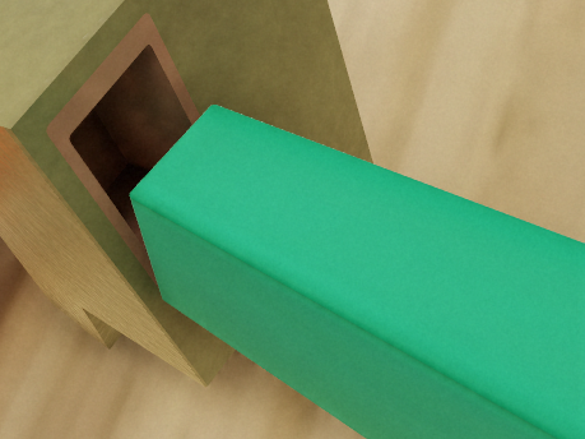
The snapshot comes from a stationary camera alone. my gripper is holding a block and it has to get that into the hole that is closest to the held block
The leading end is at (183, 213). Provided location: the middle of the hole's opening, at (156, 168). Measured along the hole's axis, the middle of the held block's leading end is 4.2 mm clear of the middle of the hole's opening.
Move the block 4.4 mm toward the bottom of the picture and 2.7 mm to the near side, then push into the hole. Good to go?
Not yet. That move goes the wrong way. Tilt the block's back end 9.3 degrees toward the top of the picture and 12.3 degrees to the near side, pivoting on its leading end. Turn it 2.2 degrees counterclockwise, as seen from its back end. Move the block 4.4 mm toward the top of the picture and 2.7 mm to the near side. Then push it straight in.

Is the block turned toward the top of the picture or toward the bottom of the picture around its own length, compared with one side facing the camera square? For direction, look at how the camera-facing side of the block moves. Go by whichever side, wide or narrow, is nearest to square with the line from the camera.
up

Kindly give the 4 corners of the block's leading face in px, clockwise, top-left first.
(212, 100), (225, 227), (160, 299), (126, 193)

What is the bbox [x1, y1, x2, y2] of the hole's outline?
[67, 42, 227, 273]

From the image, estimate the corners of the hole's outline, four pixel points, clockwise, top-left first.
(149, 42), (227, 193), (162, 273), (67, 137)

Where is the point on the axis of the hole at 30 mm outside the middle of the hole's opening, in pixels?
(428, 248)

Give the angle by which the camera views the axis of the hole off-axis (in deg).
51.5 degrees

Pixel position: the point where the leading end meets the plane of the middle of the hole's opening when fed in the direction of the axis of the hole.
(157, 203)
